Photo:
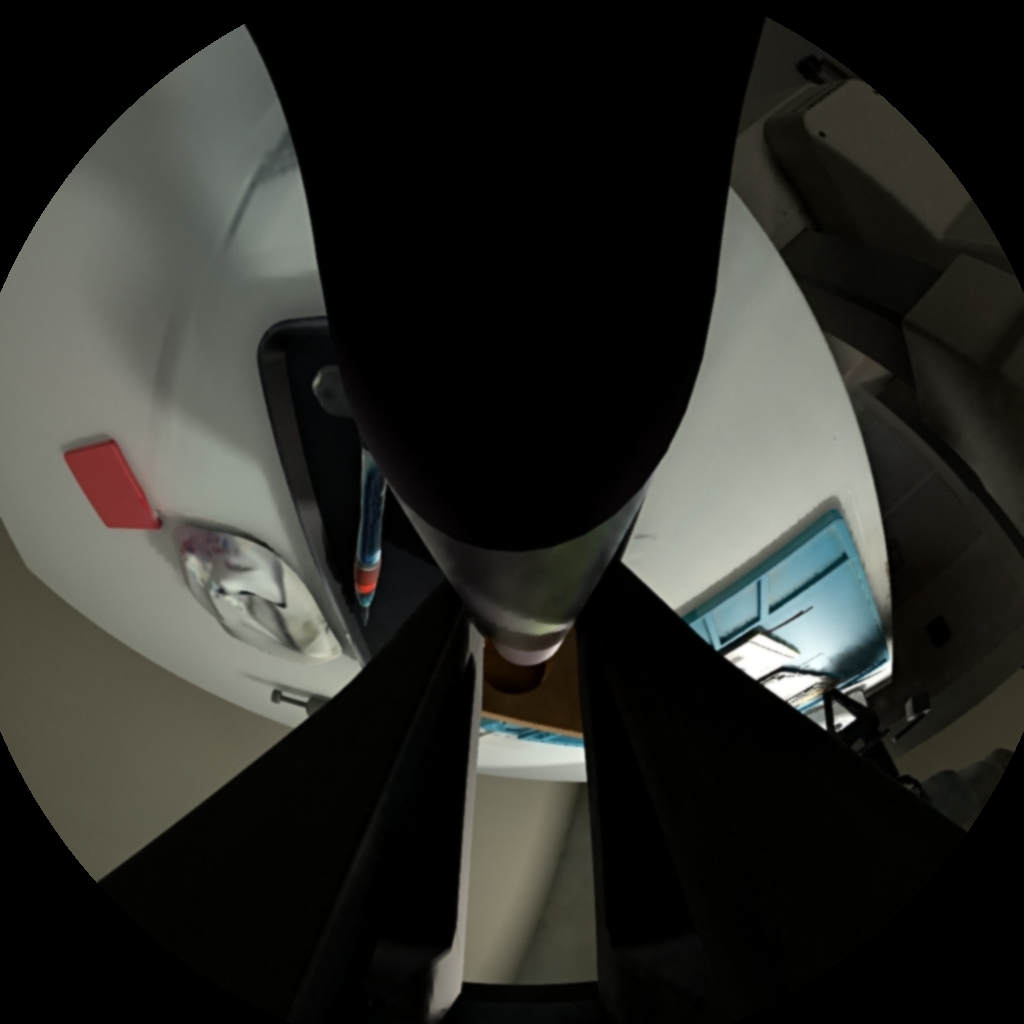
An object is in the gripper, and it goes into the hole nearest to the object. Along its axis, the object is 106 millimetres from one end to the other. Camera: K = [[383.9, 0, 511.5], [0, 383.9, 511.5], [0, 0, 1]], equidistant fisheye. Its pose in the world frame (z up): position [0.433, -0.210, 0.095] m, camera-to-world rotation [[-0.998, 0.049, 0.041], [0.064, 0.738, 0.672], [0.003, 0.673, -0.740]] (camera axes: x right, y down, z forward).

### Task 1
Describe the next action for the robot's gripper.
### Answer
Tilt the object's tail end 7° to the right and 7° toward the top of the picture, pivoting on its leading end. Move the object 1.4 mm to the left and 3.2 mm toward the bottom of the picture. Then slide it straight in.

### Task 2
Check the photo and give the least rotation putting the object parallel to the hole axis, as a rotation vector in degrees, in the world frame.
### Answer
[7, -3, -7]

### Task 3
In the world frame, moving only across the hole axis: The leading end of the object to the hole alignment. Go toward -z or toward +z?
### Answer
+z

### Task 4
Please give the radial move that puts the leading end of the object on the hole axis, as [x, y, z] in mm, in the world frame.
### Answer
[1.5, 0.5, 3.1]

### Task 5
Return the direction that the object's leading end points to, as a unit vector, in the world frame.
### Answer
[0.02, 0.94, -0.35]

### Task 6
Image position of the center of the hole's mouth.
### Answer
(514, 656)

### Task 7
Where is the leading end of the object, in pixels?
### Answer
(526, 628)

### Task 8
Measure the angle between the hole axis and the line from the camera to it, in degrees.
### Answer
14

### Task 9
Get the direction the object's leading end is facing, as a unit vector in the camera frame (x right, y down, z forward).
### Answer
[0.04, 0.46, 0.89]

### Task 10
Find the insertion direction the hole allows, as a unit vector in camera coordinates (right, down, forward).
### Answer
[-0.09, 0.56, 0.82]

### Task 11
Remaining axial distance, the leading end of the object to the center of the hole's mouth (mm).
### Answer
Hard to tell from nearly end-on: roughly 8 to 19 mm. A side view would settle it.

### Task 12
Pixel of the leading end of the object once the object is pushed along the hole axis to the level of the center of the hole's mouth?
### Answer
(519, 645)

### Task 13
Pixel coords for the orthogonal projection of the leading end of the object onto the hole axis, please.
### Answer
(520, 641)

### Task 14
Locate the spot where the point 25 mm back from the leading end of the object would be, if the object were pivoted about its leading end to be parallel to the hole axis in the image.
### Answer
(544, 587)
